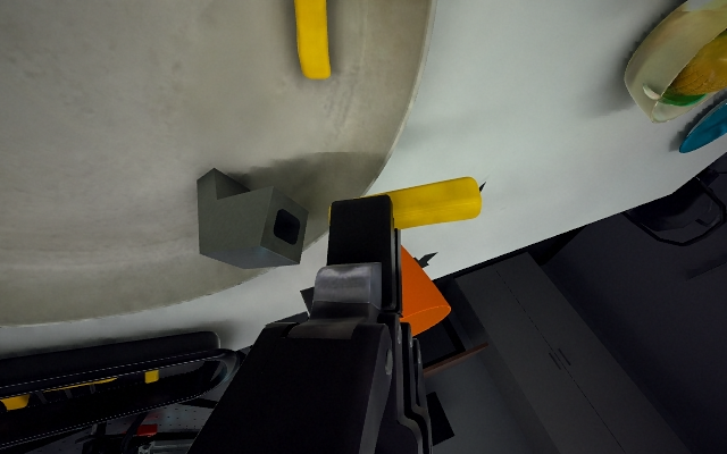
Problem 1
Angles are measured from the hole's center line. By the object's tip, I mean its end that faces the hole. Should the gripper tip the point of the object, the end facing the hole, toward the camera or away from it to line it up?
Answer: Away from it
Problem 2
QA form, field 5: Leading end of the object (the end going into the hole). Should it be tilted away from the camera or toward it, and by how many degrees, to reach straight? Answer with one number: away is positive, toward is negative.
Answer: 12.4°
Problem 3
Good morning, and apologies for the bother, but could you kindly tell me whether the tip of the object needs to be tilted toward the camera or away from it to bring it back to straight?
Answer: Away
